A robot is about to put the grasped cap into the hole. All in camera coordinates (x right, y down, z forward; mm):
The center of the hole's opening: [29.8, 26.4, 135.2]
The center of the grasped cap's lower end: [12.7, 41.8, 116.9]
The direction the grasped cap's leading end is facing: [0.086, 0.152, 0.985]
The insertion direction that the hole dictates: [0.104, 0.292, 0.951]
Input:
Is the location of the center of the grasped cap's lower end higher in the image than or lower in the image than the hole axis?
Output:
Lower

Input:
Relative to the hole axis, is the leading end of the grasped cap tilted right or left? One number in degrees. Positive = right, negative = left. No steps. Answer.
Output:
-1.0

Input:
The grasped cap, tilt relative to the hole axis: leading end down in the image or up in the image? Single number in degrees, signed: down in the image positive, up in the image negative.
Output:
-8.2

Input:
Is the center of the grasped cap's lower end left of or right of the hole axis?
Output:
Left
